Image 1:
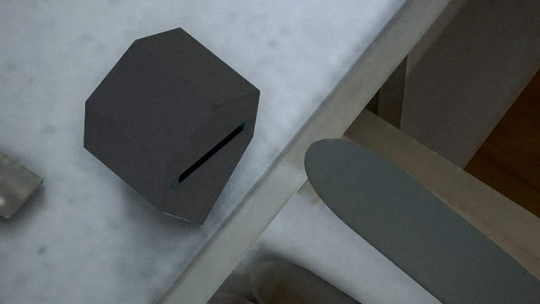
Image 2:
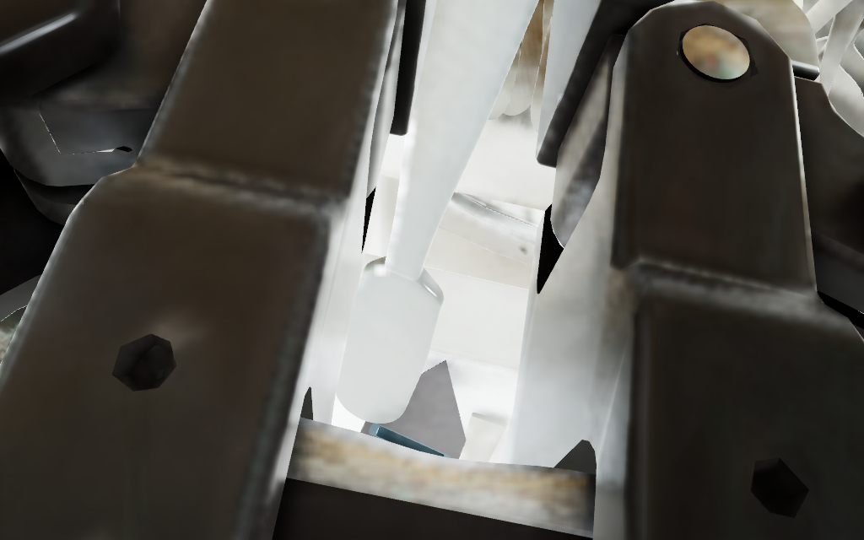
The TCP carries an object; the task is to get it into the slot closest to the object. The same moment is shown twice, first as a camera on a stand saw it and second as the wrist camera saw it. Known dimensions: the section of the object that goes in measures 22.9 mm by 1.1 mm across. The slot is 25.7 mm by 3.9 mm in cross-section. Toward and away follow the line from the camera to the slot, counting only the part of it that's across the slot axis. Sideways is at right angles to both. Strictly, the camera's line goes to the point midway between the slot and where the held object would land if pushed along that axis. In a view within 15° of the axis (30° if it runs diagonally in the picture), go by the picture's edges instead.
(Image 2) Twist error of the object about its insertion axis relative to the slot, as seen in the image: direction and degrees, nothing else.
counterclockwise 2°
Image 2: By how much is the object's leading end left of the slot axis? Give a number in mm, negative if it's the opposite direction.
+18
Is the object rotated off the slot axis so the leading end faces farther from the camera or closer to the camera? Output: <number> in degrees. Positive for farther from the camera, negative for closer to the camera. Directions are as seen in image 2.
-1
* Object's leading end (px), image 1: [310, 145]
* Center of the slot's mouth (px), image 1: [211, 152]
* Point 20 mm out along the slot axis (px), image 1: [267, 197]
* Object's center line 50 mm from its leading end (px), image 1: [454, 261]
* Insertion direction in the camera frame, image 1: [-0.74, -0.59, 0.32]
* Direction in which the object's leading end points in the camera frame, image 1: [-0.73, -0.60, 0.32]
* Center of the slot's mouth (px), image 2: [410, 445]
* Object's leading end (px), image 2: [362, 418]
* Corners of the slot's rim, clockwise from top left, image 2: [379, 425], [445, 455], [441, 465], [374, 435]
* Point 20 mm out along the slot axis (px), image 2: [418, 428]
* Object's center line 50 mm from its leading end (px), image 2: [381, 360]
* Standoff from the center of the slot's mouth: 19 mm
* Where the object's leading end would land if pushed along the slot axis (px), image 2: [357, 434]
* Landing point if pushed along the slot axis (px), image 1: [259, 104]
